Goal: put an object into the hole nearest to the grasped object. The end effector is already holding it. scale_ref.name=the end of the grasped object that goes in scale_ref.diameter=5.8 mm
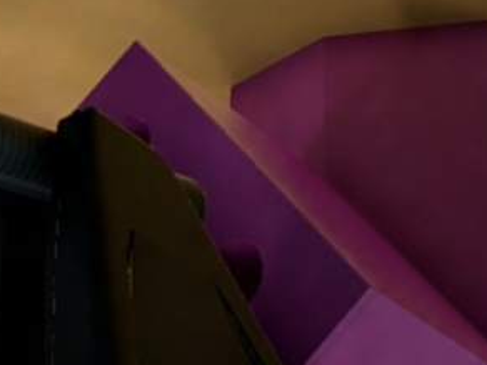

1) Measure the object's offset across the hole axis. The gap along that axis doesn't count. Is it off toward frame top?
Yes
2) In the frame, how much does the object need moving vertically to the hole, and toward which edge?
3.2 mm, toward the bottom edge
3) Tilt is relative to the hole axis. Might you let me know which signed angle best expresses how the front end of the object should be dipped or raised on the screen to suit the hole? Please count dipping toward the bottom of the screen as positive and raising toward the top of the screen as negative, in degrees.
+8.1°
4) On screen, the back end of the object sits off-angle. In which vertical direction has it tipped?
Down
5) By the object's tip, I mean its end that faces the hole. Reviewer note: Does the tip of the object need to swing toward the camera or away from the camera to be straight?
The tip needs to swing 3.3° toward the camera.
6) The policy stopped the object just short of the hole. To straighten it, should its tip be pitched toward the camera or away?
Its tip should be pitched toward the camera.
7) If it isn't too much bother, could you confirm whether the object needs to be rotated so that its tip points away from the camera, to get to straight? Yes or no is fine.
No
